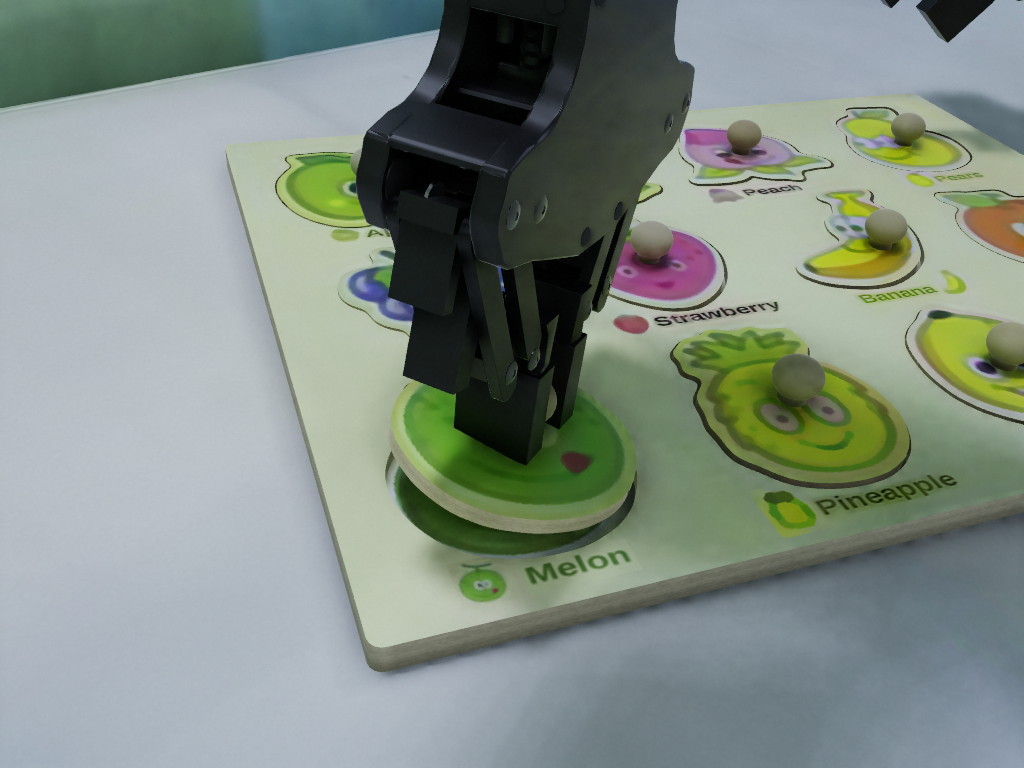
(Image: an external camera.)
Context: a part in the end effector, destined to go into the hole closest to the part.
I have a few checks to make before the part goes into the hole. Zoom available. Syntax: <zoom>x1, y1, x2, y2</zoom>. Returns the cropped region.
<zoom>310, 230, 740, 660</zoom>
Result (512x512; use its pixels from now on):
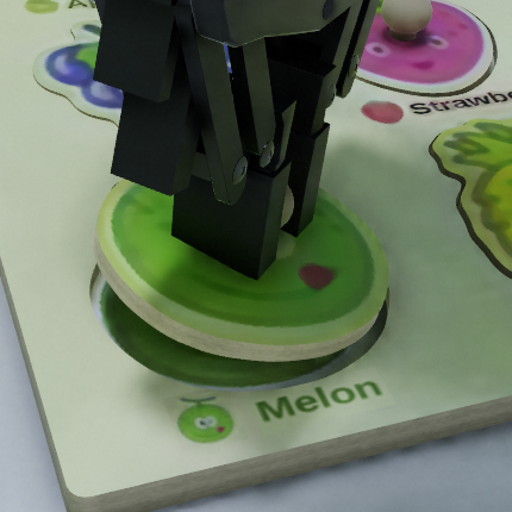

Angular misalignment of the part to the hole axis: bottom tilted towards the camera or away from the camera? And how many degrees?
Towards, 1 degree

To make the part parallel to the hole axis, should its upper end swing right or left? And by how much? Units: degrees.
Left, 10 degrees

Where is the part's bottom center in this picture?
(227, 235)

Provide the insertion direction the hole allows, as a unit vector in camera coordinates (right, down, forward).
[-0.07, 0.80, 0.60]

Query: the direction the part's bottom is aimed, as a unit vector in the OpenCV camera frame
[-0.25, 0.78, 0.58]

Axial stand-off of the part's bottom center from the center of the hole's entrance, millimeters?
6.6 mm

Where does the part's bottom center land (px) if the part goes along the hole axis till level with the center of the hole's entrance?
(225, 262)
